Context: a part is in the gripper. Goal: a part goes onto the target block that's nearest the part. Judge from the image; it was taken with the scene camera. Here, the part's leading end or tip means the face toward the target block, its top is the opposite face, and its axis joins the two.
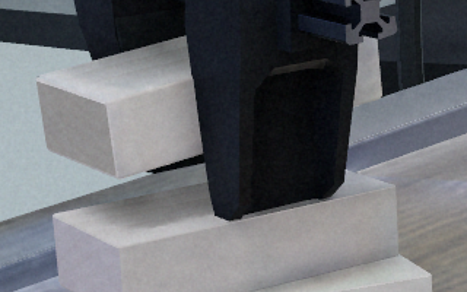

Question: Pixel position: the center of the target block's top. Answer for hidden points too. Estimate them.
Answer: [224, 199]
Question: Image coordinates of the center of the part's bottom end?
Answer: [216, 125]
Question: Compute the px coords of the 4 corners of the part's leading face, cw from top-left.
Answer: [45, 151], [299, 76], [385, 98], [118, 181]
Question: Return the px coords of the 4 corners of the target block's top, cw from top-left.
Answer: [49, 213], [314, 158], [399, 184], [118, 247]
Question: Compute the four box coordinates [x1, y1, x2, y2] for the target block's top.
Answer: [49, 158, 399, 247]
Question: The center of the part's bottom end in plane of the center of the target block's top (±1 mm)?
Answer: no
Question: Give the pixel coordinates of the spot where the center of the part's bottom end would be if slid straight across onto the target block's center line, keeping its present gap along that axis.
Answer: [219, 132]
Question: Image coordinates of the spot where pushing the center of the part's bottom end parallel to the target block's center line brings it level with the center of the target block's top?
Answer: [220, 190]
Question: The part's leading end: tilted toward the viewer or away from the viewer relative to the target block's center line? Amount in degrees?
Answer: 4° away
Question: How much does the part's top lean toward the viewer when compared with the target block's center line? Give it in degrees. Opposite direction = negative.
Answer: 4
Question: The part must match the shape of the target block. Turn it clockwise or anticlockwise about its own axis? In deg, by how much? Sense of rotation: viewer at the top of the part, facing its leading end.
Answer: 3° clockwise
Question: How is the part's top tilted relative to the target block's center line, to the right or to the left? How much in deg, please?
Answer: 3° left
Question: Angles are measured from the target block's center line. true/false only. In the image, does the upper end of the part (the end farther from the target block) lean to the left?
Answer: true
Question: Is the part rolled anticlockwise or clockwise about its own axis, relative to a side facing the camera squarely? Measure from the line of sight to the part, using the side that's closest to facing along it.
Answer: anticlockwise
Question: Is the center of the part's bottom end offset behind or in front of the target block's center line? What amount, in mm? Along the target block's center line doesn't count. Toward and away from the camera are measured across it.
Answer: 7.1 mm behind
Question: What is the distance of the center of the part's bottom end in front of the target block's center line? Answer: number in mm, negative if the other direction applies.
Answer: -7.1
